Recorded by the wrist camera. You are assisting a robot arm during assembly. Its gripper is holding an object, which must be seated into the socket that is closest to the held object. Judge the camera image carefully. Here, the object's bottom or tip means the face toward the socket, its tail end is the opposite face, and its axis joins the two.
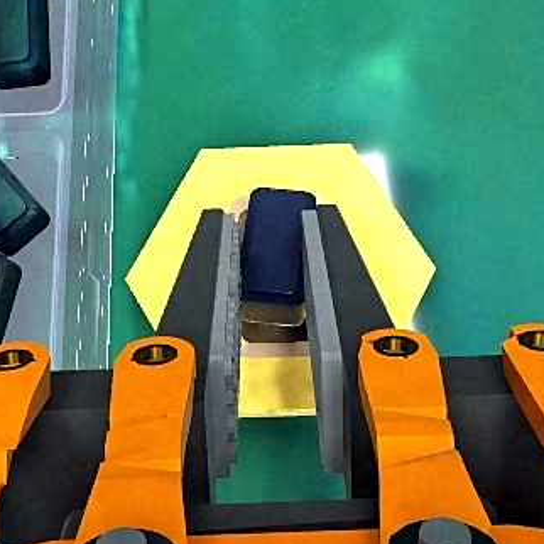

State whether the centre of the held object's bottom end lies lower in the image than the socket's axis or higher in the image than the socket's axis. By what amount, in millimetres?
0.1 mm higher
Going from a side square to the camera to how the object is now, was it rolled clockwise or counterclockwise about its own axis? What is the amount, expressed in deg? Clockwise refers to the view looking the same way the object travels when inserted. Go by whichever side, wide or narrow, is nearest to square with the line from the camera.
10 degrees clockwise
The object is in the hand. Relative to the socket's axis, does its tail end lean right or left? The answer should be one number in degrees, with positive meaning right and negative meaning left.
0
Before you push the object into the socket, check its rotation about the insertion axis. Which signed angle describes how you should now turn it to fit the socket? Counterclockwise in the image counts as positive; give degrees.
+9°
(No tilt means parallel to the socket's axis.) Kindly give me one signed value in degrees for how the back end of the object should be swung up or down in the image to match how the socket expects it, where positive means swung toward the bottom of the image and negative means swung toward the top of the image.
+14°
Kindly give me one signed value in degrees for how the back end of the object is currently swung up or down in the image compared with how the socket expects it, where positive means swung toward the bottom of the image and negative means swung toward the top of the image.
-14°
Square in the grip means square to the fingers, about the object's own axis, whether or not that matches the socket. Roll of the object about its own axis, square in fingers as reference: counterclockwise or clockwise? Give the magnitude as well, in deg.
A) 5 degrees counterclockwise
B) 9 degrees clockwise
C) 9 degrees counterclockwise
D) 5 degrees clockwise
B
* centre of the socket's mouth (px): (279, 273)
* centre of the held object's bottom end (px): (277, 267)
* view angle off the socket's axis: 11 degrees
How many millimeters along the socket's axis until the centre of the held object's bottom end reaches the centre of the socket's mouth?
Unclear from nearly end-on: roughly 0 to 22 mm. A look from the side would help.
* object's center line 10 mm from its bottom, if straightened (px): (276, 257)
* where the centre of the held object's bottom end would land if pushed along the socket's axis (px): (278, 272)
